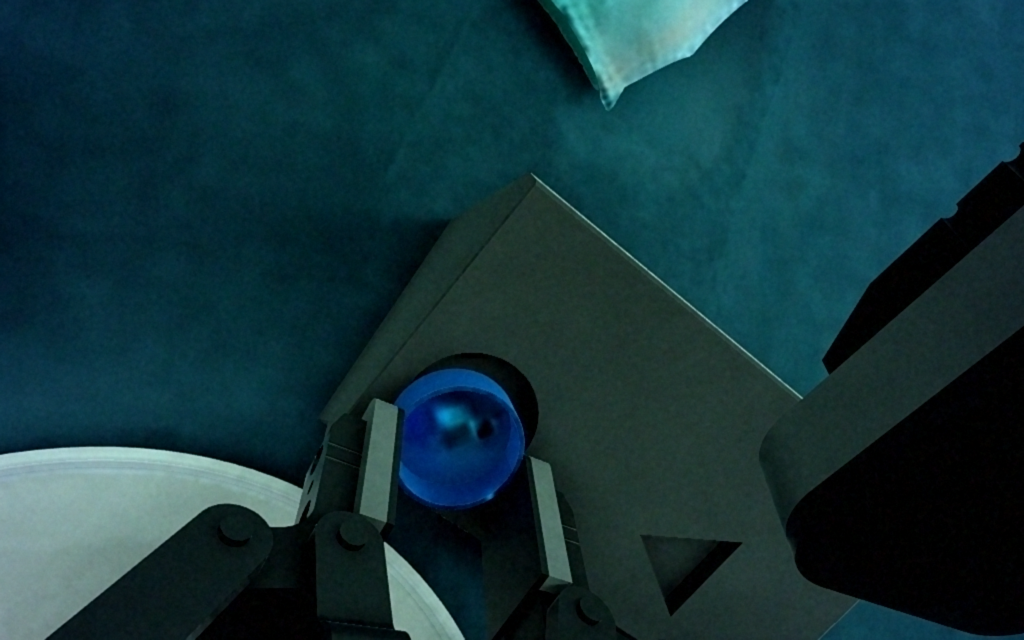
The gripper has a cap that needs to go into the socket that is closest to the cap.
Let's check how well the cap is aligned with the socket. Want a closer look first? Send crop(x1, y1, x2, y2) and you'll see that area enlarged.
crop(280, 290, 630, 640)
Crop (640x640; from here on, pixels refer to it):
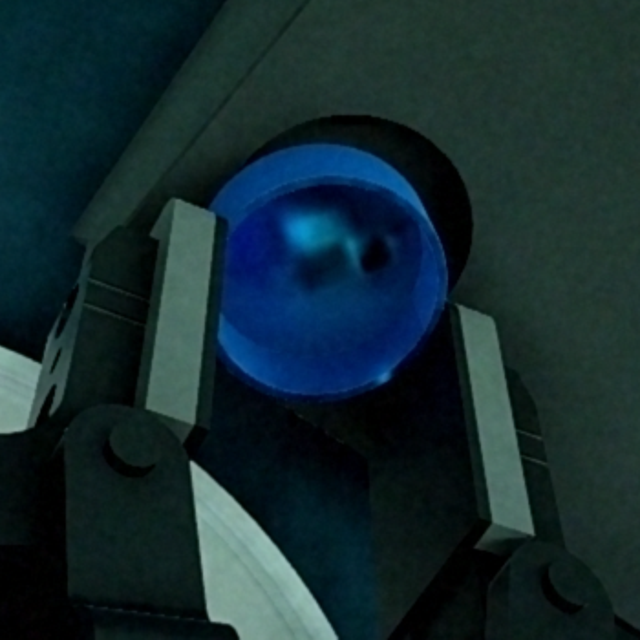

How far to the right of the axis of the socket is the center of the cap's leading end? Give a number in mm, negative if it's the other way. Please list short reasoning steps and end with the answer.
Leading end at (314, 254), socket at (346, 233)
Gap along the axis ≈ 2.7 mm
Pushed straight in, it lands at (313, 244)
Its miss has a component of 34.8 px to the left
Scale that way ≈ 7.8 px/mm
Offset = 34.8 / 7.8 = 4.5 mm
=> -4.5

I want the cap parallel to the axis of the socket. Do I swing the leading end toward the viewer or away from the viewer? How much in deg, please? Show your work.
Leading end at (314, 254)
10 mm back along its center line: (324, 289)
If it were straight, that would be at (317, 291)
The difference has a component of 1.5 px toward the viewer
At about 7.41 px/mm, that's 1.5 / 7.41 = 0.2 mm
Its back end leans asin(0.2 / 10) = 1° that way, so its leading end points away from the viewer
=> Toward, 1°

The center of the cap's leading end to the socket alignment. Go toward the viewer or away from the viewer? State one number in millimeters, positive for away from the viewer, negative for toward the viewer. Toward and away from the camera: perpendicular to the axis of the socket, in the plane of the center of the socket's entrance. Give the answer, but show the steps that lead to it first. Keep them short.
Leading end at (314, 254), socket at (346, 233)
Gap along the axis ≈ 2.7 mm
Pushed straight in, it lands at (313, 244)
Its miss has a component of 6.6 px away from the viewer
Scale that way ≈ 7.02 px/mm
Offset = 6.6 / 7.02 = 0.9 mm
=> -0.9

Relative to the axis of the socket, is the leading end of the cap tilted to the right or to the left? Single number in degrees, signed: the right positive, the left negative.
-5
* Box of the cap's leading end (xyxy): [194, 143, 430, 359]
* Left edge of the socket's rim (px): (219, 250)
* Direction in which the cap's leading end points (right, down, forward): [-0.20, -0.29, 0.94]
